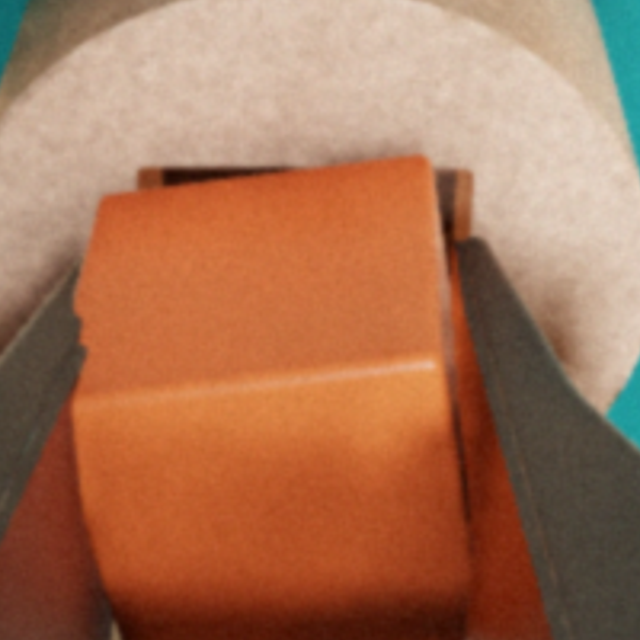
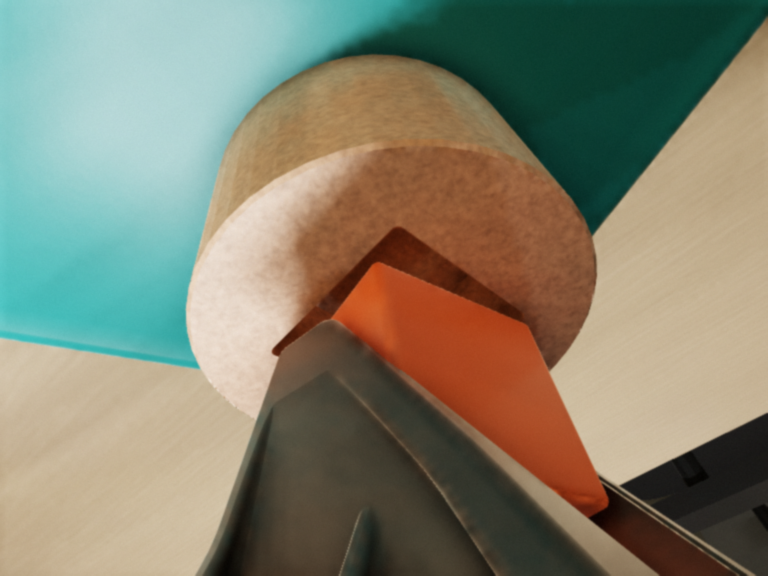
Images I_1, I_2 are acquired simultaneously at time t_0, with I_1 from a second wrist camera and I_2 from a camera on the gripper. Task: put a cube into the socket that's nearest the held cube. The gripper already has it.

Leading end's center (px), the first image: (292, 307)
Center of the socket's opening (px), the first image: (306, 303)
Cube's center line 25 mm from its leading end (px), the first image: (279, 494)
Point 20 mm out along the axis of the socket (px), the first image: (302, 451)
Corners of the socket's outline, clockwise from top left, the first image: (134, 166), (474, 168), (459, 424), (155, 425)
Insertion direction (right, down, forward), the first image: [-0.03, -0.56, 0.83]
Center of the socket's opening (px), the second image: (400, 333)
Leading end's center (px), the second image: (401, 353)
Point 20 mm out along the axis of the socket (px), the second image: (424, 441)
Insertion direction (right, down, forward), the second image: [-0.14, -0.64, 0.75]
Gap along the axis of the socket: 2.5 mm
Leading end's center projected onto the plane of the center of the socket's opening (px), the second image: (399, 342)
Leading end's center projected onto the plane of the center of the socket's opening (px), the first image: (292, 290)

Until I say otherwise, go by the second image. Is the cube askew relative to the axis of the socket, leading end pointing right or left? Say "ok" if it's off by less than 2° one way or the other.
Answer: ok

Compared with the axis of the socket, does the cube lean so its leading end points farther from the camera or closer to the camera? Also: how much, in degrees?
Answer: Closer, 2°

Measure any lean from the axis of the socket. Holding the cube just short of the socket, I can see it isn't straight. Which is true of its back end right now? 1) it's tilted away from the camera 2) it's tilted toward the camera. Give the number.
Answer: 1

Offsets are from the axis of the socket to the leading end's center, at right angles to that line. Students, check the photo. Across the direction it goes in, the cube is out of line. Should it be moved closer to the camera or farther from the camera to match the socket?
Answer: Closer

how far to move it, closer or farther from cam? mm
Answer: closer, 2.0 mm

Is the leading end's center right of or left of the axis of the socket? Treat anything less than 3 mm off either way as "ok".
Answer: ok

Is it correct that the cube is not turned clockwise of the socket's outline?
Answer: Yes

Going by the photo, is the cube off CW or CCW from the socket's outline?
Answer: It's off 9° CCW.

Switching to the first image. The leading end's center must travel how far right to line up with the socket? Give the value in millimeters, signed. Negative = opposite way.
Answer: 1.3

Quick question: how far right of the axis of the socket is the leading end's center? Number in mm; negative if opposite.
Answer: -1.3
